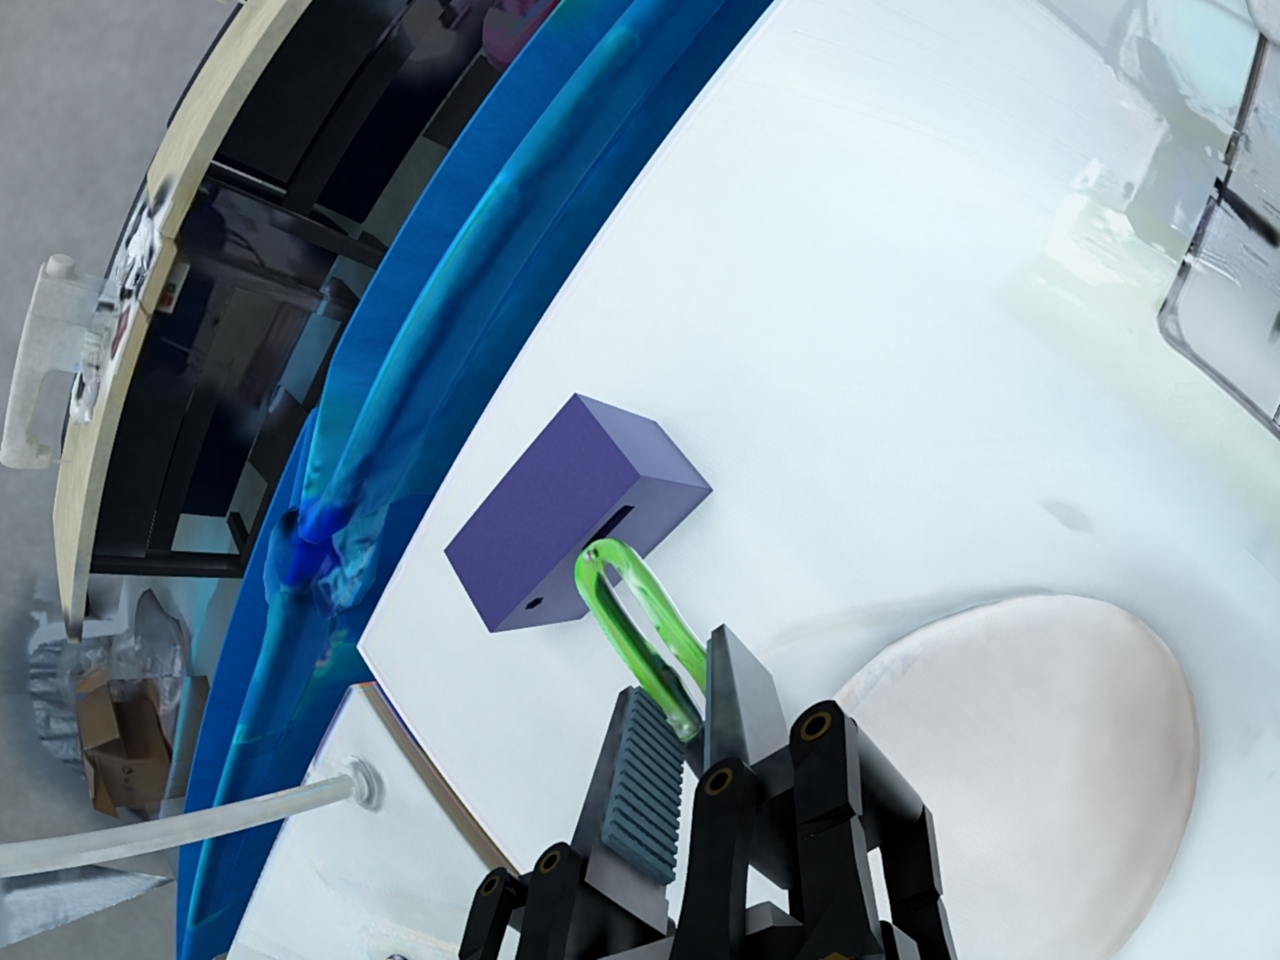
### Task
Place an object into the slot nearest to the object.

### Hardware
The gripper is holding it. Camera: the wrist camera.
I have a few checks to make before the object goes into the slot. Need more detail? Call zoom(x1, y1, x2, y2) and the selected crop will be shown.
zoom(460, 440, 790, 770)
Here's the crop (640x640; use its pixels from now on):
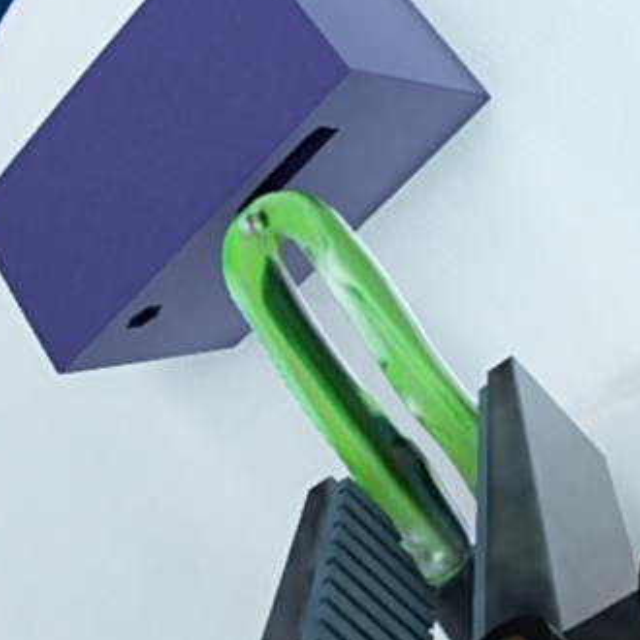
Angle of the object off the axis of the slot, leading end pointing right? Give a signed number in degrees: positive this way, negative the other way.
1
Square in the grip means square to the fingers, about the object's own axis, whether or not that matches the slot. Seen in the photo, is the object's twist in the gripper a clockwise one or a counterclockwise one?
It's a clockwise twist.
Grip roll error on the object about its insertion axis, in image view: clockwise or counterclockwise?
clockwise
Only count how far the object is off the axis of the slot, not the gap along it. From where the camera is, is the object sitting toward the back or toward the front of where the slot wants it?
front
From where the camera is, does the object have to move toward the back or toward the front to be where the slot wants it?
back
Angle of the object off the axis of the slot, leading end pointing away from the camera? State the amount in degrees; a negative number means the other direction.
3
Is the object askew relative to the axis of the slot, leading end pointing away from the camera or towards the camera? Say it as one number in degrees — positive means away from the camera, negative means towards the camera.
3
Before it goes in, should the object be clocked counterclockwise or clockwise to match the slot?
counterclockwise
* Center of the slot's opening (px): [285, 172]
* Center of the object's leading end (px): [254, 209]
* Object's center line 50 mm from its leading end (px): [419, 452]
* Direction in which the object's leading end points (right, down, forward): [-0.54, -0.71, 0.45]
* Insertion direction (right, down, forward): [-0.56, -0.72, 0.40]
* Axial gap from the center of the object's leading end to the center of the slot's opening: 6.3 mm
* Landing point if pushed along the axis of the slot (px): [235, 181]
